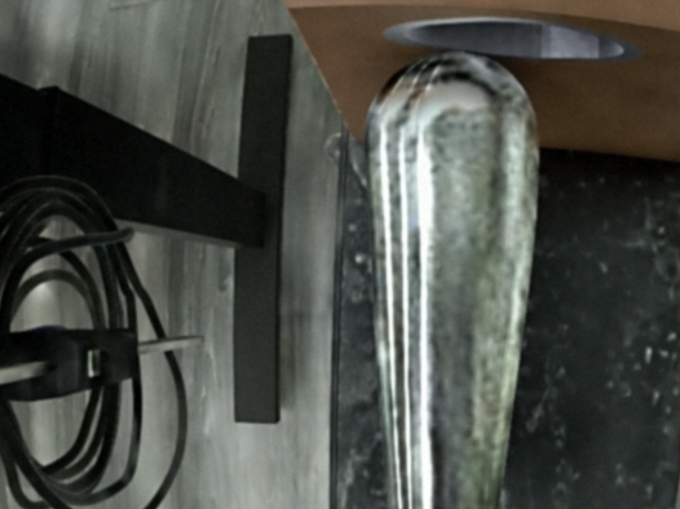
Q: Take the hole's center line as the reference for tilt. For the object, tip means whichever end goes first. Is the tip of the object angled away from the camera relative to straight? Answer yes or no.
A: yes
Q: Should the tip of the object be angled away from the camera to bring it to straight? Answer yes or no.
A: no
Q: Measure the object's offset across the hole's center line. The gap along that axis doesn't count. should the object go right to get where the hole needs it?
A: yes
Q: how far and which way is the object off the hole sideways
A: 7.5 mm left
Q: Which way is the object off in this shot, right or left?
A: It's off to the left.
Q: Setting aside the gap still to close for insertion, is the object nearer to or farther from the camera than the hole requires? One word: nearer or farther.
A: farther
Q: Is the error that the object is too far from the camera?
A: Yes
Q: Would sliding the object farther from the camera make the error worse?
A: Yes
